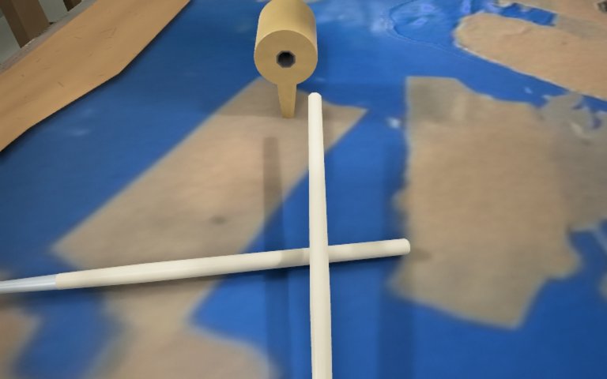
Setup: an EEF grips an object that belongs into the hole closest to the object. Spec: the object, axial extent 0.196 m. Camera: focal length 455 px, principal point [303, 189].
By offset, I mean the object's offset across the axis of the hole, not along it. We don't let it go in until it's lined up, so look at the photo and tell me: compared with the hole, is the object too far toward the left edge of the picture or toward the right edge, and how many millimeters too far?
Toward the right edge, 14 mm
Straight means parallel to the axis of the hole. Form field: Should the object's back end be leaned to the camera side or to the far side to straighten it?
The back end should be leaned 6° to the camera side.
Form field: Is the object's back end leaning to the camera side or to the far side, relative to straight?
The back end leans 6° to the far side.
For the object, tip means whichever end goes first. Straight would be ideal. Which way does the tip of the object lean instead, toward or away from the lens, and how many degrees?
Toward the lens, 6°
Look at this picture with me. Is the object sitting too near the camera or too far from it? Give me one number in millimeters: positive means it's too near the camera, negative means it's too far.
-9 mm
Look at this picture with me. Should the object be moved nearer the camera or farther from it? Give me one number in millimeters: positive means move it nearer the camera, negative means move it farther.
+9 mm
